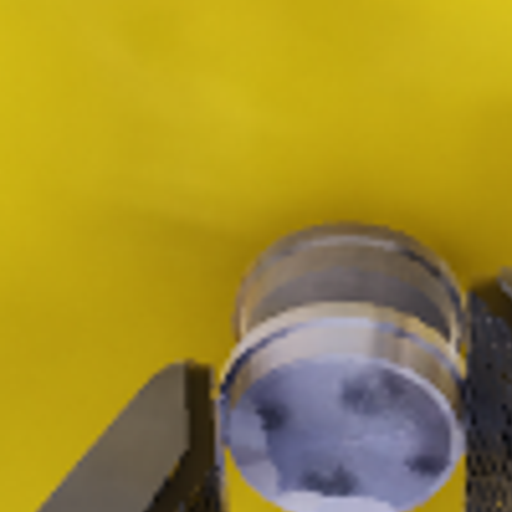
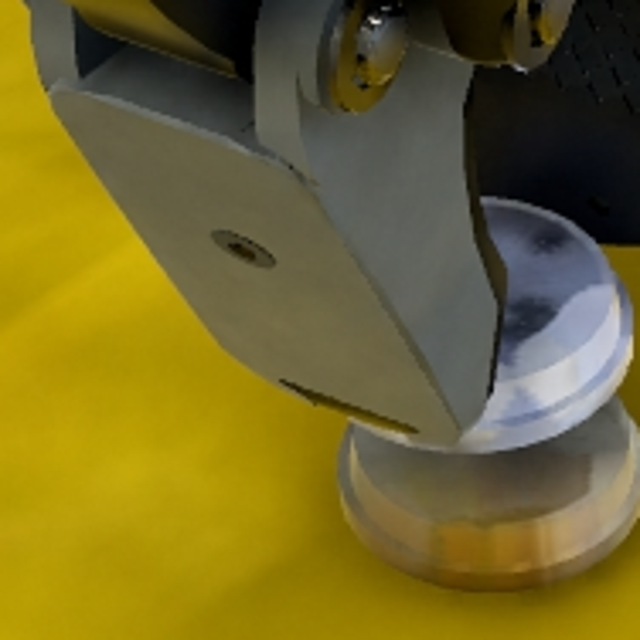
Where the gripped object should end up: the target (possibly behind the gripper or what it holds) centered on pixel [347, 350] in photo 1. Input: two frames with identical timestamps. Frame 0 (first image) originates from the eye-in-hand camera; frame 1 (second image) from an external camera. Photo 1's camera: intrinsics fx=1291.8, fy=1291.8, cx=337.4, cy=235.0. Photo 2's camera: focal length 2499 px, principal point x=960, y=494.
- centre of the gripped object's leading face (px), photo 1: x=346, y=397
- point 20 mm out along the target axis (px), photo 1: x=345, y=490
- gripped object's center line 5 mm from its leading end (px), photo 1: x=344, y=431
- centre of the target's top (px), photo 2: x=493, y=431
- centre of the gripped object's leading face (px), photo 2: x=473, y=347
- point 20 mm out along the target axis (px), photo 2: x=491, y=250
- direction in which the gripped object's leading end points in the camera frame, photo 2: [-0.09, 0.70, 0.71]
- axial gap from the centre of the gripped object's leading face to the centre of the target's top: 9.0 mm
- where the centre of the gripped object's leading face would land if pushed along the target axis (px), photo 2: x=475, y=424
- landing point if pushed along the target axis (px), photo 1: x=347, y=338
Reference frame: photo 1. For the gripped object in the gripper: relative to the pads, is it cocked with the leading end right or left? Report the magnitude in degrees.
right, 2.0°
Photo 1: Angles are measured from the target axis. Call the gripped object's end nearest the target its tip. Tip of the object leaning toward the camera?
No
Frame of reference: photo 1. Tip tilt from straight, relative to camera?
2.0° away from the camera.
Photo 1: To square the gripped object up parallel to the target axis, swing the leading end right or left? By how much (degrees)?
left, 0.9°
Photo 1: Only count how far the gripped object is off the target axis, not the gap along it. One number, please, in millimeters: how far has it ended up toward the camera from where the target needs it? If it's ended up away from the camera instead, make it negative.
+1.7 mm
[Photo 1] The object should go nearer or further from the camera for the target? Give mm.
Further, 1.7 mm.
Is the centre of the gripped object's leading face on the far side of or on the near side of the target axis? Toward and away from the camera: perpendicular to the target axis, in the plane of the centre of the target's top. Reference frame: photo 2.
far side
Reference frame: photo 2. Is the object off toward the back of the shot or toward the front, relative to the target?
Toward the back
